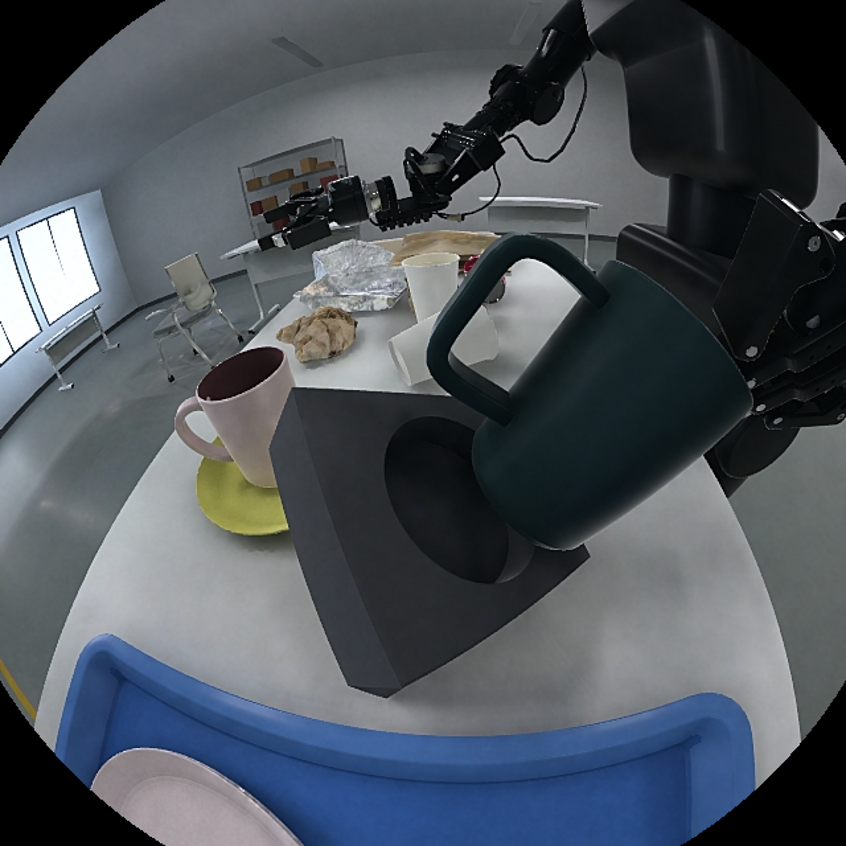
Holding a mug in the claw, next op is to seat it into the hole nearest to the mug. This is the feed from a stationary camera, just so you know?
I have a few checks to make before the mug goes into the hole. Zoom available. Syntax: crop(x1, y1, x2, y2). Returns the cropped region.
crop(260, 220, 720, 680)
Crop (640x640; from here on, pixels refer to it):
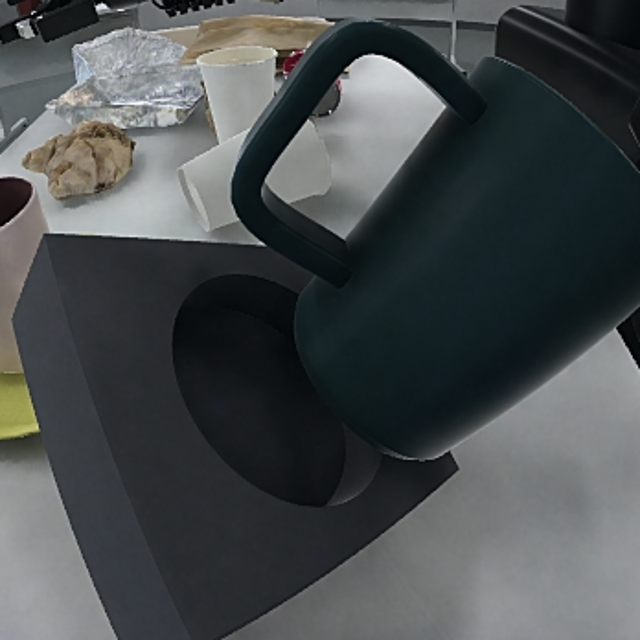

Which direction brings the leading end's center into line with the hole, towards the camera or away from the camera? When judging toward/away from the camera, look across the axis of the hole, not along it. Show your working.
Leading end at (372, 372), hole at (292, 379)
Gap along the axis ≈ 4.5 mm
Pushed straight in, it lands at (363, 379)
Its miss has a component of 56.9 px away from the camera
Scale that way ≈ 1.77 px/mm
Offset = 56.9 / 1.77 = 32.1 mm
Answer: Towards

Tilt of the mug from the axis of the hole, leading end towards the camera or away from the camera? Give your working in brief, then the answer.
If it were straight, the mug would be seen about 59° from end-on
It's seen about 62° from end-on
Its tail end leans 62 - 59 = 3° away from the camera, so its leading end points towards the camera
Answer: Towards

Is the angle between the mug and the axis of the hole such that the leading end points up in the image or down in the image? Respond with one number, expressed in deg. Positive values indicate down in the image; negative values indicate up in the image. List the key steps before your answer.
Leading end at (372, 372)
50 mm back along its center line: (477, 275)
If it were straight, that would be at (483, 286)
The difference has a component of 11.9 px up in the image
At about 3.25 px/mm, that's 11.9 / 3.25 = 3.7 mm
Its tail end leans asin(3.7 / 50) = 4° that way, so its leading end points down in the image
Answer: +4

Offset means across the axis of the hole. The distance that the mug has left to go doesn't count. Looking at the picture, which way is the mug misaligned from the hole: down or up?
Down

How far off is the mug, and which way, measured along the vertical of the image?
14.1 mm toward the bottom
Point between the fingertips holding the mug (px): (571, 264)
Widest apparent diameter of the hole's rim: 263 px
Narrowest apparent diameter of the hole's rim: 172 px
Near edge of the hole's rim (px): (202, 434)
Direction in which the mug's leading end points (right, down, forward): [-0.52, 0.67, 0.53]
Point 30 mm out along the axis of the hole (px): (360, 323)
